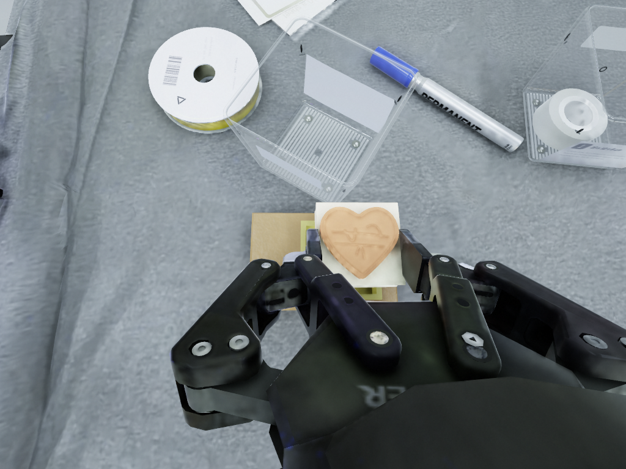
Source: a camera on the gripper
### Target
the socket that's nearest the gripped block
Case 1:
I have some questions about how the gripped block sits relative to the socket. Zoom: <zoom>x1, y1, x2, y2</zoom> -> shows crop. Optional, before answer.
<zoom>270, 190, 430, 350</zoom>
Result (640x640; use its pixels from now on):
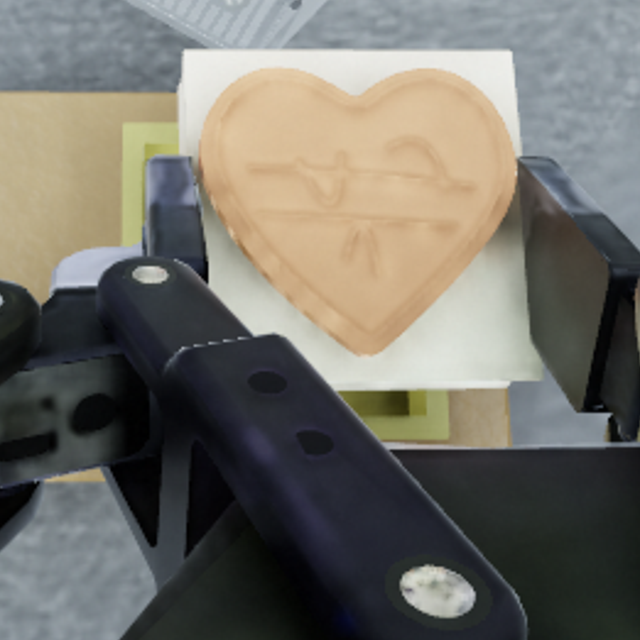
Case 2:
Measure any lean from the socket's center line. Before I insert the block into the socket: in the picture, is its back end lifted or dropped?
Lifted
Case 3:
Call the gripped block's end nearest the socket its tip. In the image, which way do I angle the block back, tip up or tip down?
Tip up
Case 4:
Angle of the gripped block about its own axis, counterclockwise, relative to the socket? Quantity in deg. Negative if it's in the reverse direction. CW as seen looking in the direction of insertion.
1
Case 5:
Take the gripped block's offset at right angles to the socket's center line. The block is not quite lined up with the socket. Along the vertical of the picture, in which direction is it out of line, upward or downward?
Upward
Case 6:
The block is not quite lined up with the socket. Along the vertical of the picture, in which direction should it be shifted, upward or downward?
Downward
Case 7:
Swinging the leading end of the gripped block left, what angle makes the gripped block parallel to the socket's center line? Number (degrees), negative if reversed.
-1
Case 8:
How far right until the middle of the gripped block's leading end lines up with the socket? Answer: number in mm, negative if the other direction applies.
-6
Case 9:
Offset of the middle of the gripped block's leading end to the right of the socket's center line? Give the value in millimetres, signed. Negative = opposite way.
6
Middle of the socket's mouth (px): [281, 276]
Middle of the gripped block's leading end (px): [336, 233]
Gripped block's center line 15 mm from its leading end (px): [354, 213]
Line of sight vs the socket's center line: 10 degrees
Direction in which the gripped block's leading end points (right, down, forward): [-0.04, 0.26, 0.97]
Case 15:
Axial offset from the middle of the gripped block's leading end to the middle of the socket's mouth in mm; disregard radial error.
Can't tell exactly when looking along the axis: probably 21 to 43 mm. A side view would settle it.
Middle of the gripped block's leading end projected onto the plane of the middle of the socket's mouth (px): [311, 258]
